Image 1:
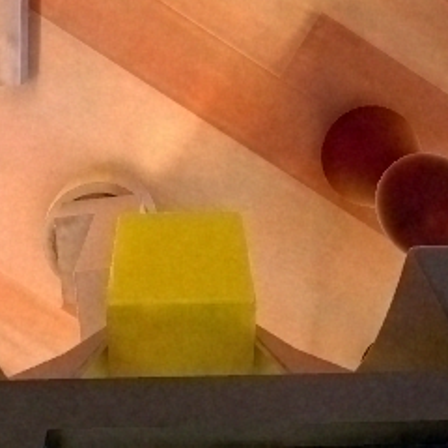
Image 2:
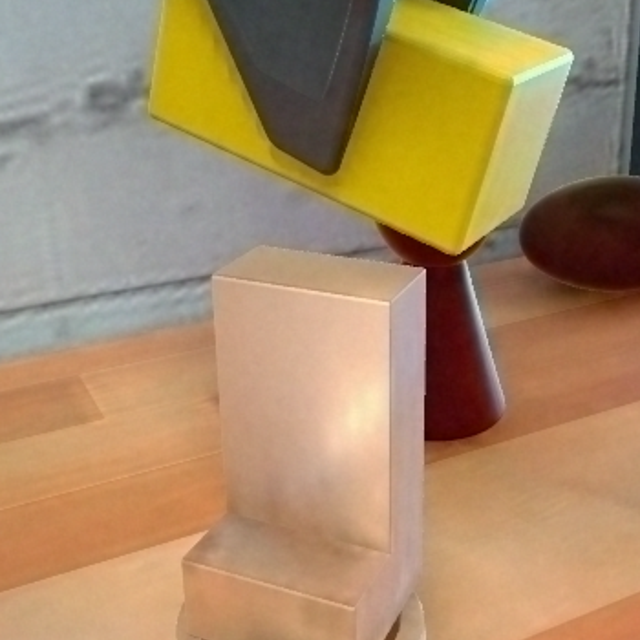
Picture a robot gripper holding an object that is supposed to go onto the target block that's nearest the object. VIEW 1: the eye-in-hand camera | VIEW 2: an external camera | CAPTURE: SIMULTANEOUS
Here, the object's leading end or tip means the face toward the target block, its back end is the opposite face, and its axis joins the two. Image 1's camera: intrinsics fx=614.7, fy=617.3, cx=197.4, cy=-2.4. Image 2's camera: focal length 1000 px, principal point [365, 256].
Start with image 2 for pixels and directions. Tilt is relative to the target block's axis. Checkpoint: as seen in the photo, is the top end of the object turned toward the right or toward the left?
right

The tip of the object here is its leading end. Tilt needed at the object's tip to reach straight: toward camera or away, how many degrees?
Toward, 8°

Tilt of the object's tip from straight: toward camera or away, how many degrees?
Away, 8°

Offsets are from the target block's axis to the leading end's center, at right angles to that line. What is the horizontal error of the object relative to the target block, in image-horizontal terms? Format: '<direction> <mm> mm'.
right 3.2 mm

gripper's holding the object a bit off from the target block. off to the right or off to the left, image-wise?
to the right

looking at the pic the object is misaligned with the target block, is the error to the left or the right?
to the right

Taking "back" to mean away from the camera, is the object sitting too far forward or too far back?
too far back

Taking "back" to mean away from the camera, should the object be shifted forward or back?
forward

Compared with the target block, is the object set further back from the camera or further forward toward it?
Further back

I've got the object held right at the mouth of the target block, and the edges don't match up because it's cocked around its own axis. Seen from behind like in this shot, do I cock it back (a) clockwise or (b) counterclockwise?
b

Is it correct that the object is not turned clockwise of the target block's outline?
No
